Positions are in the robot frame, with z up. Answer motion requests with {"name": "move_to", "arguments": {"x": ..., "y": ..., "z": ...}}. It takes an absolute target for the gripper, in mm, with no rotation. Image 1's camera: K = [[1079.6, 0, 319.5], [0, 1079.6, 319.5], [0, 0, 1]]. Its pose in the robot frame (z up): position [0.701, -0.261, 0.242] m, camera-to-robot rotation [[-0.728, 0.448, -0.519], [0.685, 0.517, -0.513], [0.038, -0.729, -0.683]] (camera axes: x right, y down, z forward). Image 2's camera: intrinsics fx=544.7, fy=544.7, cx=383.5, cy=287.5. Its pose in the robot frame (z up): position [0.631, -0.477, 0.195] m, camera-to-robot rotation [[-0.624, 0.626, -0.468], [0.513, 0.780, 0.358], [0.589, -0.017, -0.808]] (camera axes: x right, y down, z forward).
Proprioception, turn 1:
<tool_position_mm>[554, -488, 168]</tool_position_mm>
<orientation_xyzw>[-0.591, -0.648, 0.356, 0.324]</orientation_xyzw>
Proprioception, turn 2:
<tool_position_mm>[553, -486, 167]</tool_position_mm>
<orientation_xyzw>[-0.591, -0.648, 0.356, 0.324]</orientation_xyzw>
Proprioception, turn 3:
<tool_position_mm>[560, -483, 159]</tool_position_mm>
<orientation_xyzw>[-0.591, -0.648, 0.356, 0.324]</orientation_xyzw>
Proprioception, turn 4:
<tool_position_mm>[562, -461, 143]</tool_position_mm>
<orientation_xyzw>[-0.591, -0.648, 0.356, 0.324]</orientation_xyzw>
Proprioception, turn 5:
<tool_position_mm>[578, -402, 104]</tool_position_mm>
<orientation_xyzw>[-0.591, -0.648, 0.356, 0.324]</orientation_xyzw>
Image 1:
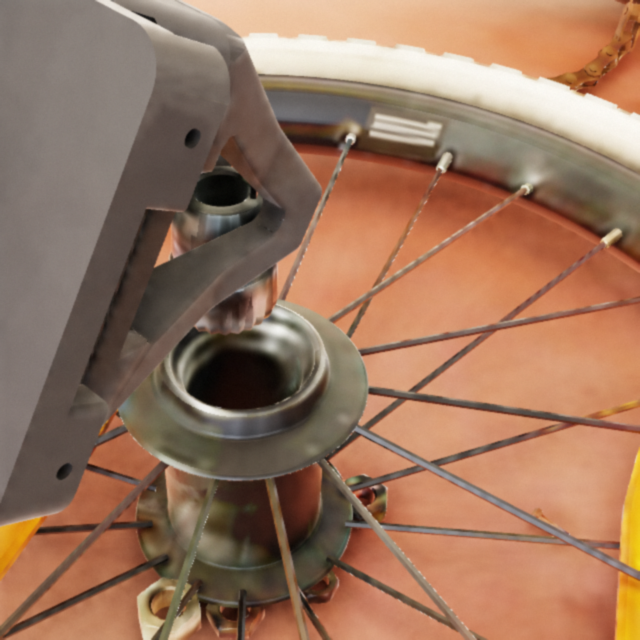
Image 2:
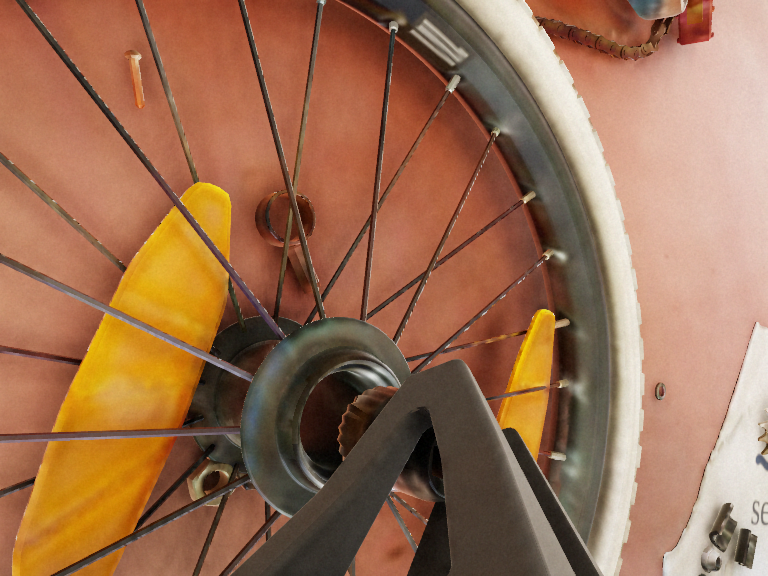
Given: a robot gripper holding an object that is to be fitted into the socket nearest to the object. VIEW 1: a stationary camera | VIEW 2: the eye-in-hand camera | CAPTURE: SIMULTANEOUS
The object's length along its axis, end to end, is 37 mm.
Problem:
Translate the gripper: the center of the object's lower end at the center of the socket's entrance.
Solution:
{"name": "move_to", "arguments": {"x": 576, "y": -399, "z": 90}}
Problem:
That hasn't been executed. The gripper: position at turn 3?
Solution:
[560, -483, 159]
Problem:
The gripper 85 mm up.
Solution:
{"name": "move_to", "arguments": {"x": 578, "y": -402, "z": 189}}
